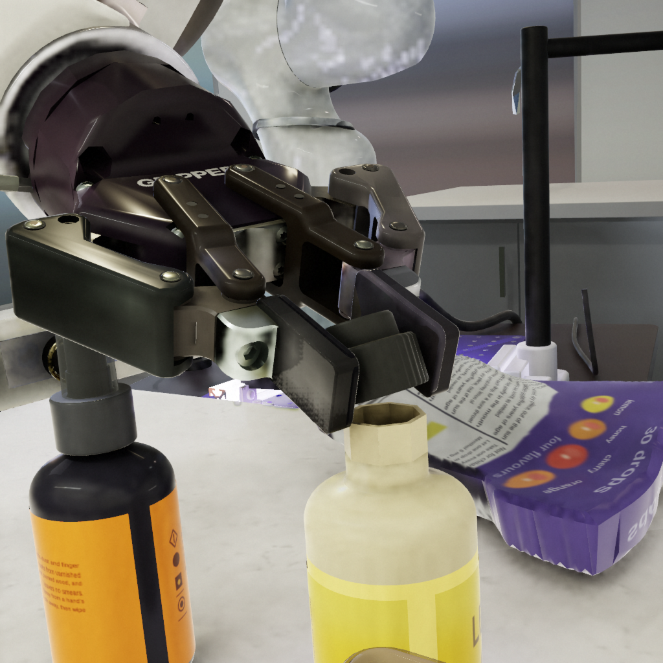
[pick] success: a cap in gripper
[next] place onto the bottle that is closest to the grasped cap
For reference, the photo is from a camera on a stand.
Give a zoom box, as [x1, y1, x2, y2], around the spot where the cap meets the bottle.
[300, 270, 490, 460]
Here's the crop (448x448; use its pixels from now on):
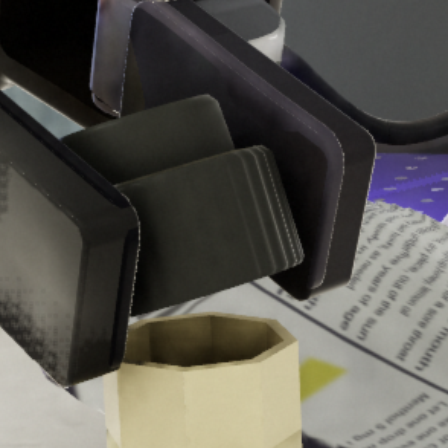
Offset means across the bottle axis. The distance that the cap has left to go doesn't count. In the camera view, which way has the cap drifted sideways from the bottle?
To the left
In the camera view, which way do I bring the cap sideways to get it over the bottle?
To the right
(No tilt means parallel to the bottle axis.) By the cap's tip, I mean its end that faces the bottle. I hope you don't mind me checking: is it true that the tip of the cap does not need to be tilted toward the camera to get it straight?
Yes
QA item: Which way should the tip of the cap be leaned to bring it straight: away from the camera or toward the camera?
The tip should be leaned 13.3° away from the camera.
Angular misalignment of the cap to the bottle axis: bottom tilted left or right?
Right
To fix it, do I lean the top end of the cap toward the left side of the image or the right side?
Right side
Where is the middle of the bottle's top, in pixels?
(197, 340)
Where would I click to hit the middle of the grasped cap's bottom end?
(186, 295)
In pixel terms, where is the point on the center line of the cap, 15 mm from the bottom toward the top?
(148, 165)
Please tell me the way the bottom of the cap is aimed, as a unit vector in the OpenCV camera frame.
[0.29, 0.96, -0.04]
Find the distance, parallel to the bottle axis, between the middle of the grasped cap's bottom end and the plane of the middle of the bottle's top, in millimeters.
6 mm
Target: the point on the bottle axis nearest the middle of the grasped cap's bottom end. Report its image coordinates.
(195, 291)
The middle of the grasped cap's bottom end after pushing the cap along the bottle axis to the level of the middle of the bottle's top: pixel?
(189, 344)
